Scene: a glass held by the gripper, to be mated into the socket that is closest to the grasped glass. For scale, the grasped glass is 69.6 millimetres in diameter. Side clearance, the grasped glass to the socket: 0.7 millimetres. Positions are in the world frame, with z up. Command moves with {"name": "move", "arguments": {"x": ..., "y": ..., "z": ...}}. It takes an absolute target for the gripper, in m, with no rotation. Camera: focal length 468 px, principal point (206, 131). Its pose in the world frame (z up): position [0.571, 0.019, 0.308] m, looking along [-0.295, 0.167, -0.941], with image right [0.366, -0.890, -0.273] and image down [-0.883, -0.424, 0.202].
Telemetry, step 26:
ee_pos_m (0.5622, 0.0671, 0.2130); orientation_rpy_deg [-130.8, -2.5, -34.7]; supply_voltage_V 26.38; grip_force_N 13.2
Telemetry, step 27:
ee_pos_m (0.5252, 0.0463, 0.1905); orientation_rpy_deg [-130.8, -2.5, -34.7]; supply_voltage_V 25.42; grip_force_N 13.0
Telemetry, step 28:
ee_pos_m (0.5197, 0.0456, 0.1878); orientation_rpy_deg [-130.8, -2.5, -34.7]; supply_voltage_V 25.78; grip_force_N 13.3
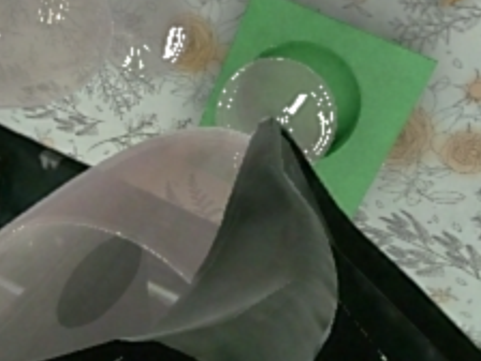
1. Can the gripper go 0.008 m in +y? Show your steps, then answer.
Now at (0.5197, 0.0456, 0.1878)
Move by (0.0000, 0.0080, 0.0000)
x: 0.5197 + 0.0000 = 0.5197
y: 0.0456 + 0.0080 = 0.0536
z: 0.1878 + 0.0000 = 0.1878
=> {"name": "move", "arguments": {"x": 0.5197, "y": 0.0536, "z": 0.1878}}
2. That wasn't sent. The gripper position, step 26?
(0.5622, 0.0671, 0.2130)
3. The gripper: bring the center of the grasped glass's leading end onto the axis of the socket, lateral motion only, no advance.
{"name": "move", "arguments": {"x": 0.5319, "y": 0.0379, "z": 0.1878}}
